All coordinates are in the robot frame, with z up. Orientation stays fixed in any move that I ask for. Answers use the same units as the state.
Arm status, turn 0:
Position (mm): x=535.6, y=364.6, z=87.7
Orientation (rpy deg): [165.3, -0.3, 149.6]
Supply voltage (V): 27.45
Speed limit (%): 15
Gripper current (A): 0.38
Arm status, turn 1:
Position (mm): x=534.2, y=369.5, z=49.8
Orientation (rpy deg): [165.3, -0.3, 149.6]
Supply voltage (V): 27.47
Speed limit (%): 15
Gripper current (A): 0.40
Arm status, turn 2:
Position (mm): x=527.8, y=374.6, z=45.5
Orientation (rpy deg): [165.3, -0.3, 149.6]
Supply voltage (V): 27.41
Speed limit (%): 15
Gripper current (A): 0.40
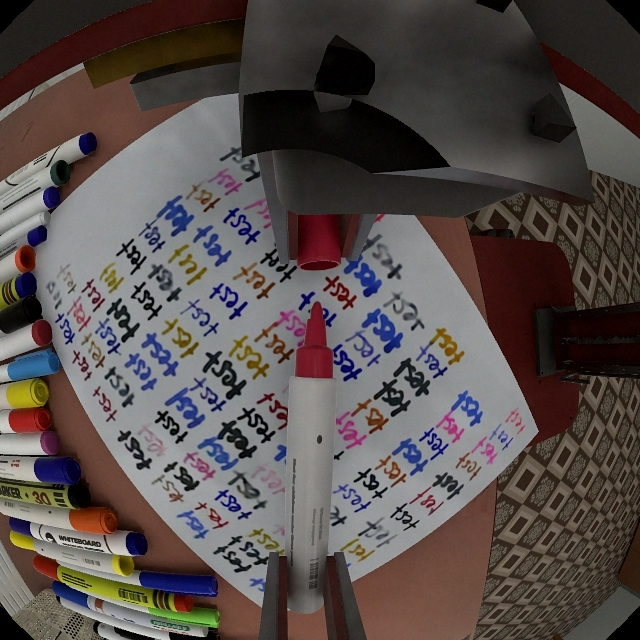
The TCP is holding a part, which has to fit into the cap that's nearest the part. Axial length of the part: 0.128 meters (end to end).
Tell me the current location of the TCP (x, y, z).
x=527.8, y=374.6, z=45.5

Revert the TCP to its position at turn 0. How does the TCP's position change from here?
x=7.8, y=-10.0, z=42.2
